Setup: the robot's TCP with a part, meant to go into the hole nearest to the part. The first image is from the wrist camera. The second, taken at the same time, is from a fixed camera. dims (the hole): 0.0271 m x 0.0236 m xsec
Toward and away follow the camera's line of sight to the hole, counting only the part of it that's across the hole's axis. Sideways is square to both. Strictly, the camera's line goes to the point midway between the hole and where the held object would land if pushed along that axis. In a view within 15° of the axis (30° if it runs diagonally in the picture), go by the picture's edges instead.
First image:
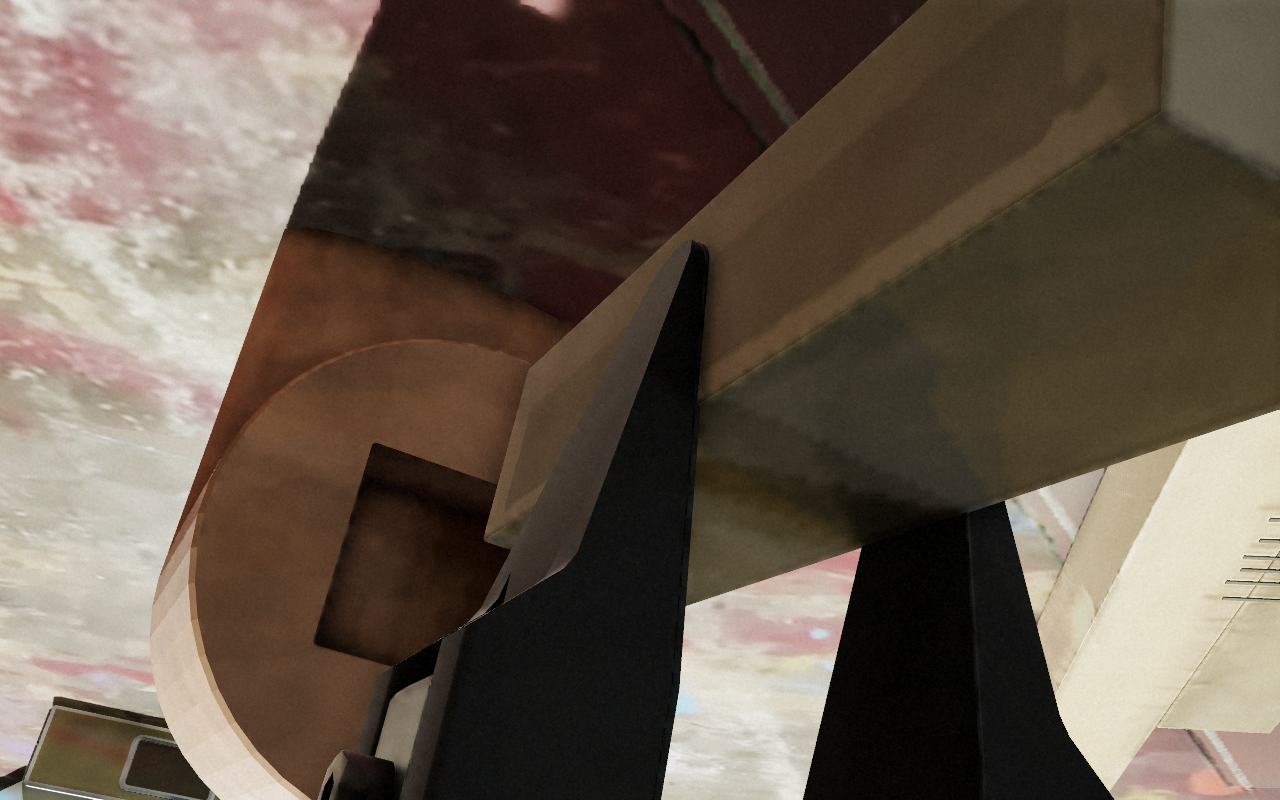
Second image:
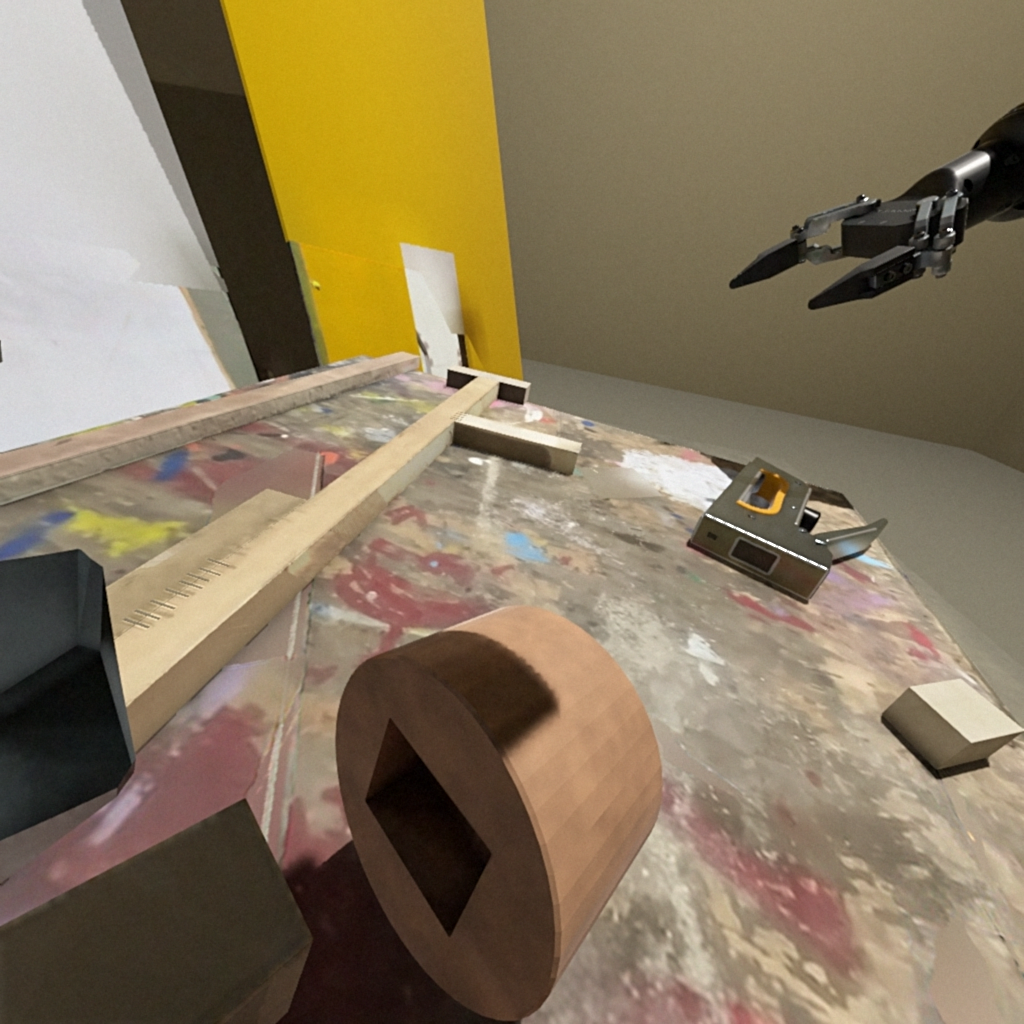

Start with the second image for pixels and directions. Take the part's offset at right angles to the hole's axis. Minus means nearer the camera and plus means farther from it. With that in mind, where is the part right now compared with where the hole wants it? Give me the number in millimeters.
+9.2 mm
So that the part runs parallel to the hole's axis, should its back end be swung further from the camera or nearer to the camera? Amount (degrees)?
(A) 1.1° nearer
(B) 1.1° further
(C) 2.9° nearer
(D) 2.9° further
D
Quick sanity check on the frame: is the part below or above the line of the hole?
Above
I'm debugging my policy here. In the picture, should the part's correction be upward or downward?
Downward
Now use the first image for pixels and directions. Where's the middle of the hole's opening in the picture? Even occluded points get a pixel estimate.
(459, 575)
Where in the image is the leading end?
(606, 488)
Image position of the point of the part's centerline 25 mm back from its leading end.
(721, 420)
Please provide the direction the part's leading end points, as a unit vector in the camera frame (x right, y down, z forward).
[-0.42, 0.29, 0.86]
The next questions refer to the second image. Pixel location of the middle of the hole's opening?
(418, 823)
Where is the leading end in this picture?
(266, 899)
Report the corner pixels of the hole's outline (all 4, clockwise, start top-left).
(389, 716), (492, 853), (449, 938), (364, 800)
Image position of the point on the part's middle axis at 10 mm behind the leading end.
(185, 957)
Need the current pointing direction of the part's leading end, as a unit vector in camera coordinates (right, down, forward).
[0.61, -0.06, 0.79]
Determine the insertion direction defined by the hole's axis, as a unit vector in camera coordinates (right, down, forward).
[0.65, -0.09, 0.76]
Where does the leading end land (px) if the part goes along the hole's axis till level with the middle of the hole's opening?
(387, 813)
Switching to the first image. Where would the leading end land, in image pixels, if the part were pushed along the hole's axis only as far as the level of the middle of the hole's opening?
(530, 535)
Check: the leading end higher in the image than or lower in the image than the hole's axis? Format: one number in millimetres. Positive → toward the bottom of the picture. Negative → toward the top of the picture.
-5.7
